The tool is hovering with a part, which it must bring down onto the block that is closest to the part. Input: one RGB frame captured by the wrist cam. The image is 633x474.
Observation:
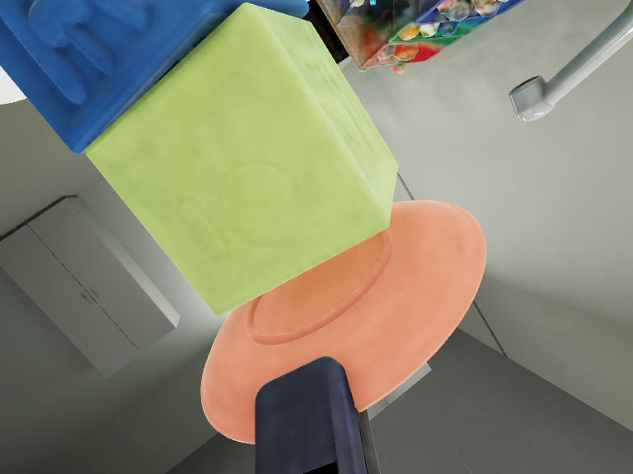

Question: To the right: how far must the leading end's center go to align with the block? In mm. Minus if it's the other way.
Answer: +8.0
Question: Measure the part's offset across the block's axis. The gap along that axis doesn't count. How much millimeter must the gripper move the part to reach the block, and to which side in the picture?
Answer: 8.0 mm to the right
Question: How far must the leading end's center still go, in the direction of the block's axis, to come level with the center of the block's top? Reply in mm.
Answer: 9.9 mm
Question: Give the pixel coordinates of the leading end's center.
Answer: [313, 274]
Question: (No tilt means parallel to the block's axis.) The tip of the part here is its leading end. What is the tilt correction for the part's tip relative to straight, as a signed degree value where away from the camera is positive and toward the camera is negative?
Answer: +7°
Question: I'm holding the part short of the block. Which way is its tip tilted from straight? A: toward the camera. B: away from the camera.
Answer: A
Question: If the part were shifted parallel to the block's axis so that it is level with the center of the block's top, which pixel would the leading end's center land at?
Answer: [295, 249]
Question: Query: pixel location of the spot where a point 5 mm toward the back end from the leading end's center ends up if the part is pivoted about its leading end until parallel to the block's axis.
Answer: [322, 287]
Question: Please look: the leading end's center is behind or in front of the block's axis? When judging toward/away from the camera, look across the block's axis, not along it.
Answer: Behind
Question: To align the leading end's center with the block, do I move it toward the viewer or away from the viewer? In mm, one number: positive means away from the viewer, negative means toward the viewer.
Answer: -2.2
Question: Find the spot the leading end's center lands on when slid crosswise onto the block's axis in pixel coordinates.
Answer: [336, 261]
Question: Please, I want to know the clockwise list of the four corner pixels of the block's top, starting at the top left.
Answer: [276, 239], [400, 166], [393, 228], [215, 320]
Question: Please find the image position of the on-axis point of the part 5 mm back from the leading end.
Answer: [322, 286]
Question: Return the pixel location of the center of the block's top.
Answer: [318, 235]
